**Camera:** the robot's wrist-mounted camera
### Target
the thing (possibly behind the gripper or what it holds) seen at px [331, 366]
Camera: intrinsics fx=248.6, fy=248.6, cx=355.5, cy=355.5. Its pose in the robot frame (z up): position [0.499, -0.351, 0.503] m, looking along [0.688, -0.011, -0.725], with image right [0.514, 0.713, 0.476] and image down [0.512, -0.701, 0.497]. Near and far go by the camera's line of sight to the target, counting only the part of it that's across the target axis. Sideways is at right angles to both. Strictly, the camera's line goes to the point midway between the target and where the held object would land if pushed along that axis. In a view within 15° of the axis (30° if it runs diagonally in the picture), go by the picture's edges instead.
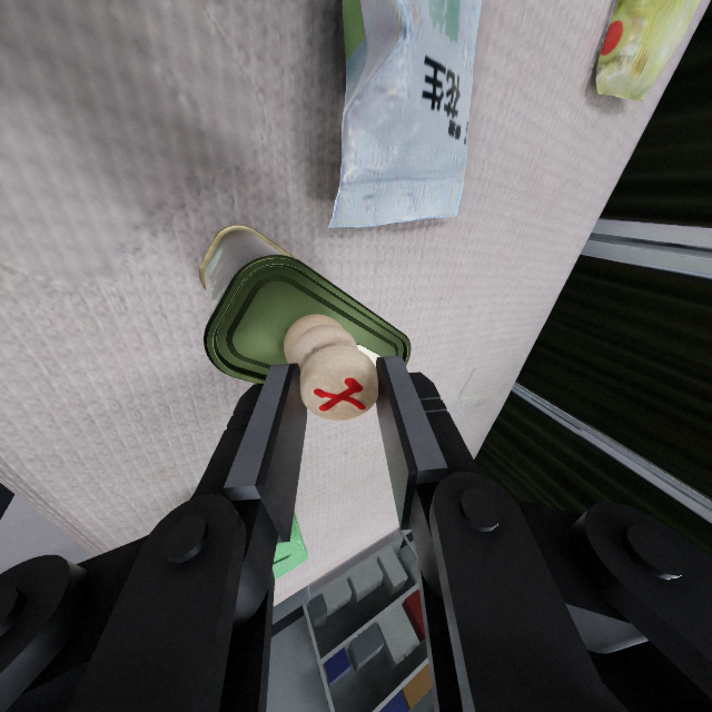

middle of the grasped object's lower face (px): (339, 374)
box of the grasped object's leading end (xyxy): [303, 343, 375, 400]
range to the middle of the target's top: 8.6 cm
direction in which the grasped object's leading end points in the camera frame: [-0.07, -0.56, 0.83]
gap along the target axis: 5.6 mm
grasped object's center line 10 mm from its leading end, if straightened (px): (353, 392)
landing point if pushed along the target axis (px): (332, 365)
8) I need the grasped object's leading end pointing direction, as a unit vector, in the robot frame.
[0.25, 0.33, -0.91]
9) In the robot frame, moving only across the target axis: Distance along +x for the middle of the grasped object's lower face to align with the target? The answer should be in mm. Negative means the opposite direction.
-0.2
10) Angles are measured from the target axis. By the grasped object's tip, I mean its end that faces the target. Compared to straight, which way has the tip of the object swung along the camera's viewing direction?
Away from the camera
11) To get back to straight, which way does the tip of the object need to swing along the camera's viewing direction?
Toward the camera
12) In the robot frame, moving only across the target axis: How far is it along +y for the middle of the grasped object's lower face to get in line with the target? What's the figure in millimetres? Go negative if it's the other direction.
-0.6
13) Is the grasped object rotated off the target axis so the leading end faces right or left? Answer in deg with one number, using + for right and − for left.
21
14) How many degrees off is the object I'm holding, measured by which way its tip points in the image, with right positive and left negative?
21°
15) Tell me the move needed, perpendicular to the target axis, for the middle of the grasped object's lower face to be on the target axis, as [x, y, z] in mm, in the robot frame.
[-0.2, -0.6, 0.0]
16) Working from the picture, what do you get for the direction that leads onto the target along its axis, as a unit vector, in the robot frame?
[0.00, 0.00, -1.00]
